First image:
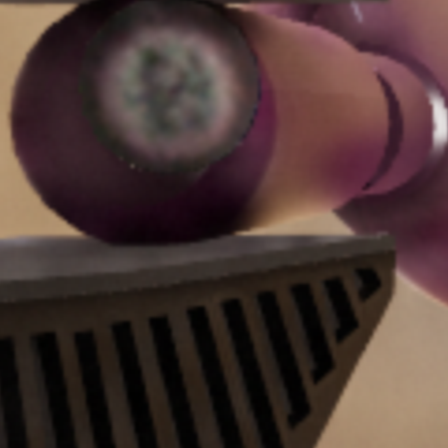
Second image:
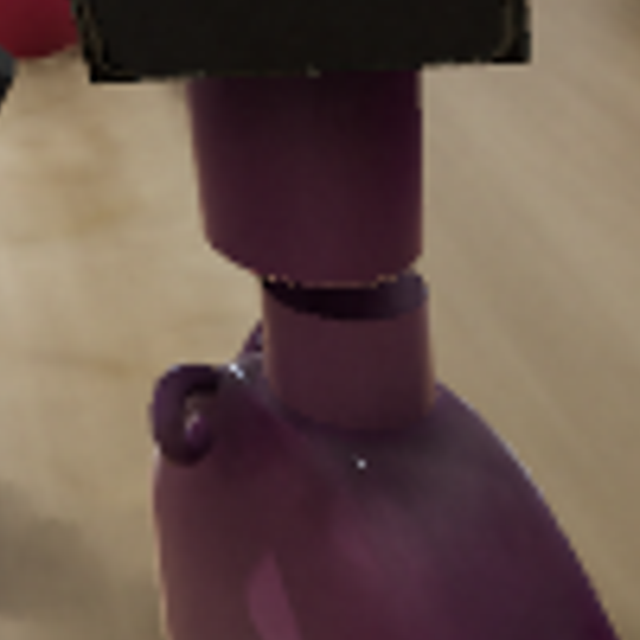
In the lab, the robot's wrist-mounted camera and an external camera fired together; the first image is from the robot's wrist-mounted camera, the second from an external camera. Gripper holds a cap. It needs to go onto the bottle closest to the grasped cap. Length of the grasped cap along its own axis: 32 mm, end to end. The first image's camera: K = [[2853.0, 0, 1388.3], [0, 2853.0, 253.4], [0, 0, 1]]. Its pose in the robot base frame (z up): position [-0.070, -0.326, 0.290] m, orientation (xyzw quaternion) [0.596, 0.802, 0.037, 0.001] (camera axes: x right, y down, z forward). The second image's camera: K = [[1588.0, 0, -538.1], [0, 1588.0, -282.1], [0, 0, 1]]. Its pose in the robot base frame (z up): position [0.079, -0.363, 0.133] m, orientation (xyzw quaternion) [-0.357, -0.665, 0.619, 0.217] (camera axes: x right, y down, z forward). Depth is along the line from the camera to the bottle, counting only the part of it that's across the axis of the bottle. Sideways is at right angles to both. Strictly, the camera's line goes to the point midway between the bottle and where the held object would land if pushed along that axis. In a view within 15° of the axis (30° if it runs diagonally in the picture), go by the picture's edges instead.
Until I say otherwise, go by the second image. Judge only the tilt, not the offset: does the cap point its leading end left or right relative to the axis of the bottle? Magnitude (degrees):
Left, 0.5°
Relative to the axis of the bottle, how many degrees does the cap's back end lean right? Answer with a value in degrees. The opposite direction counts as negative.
0.5
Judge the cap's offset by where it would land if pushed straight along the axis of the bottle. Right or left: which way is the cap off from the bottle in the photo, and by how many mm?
Left, 1.9 mm
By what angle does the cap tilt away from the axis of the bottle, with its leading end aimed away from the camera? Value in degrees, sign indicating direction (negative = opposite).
-1.1
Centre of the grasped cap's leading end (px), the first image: [291, 121]
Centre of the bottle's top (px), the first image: [328, 125]
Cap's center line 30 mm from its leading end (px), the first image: [142, 119]
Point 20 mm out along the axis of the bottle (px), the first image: [236, 130]
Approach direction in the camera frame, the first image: [-0.04, -0.06, 1.00]
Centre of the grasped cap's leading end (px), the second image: [310, 242]
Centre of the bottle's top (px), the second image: [340, 281]
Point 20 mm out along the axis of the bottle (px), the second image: [320, 34]
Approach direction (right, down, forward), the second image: [0.15, 0.98, 0.14]
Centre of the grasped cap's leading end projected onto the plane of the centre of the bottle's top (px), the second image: [313, 277]
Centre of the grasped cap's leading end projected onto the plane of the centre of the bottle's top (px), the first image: [304, 120]
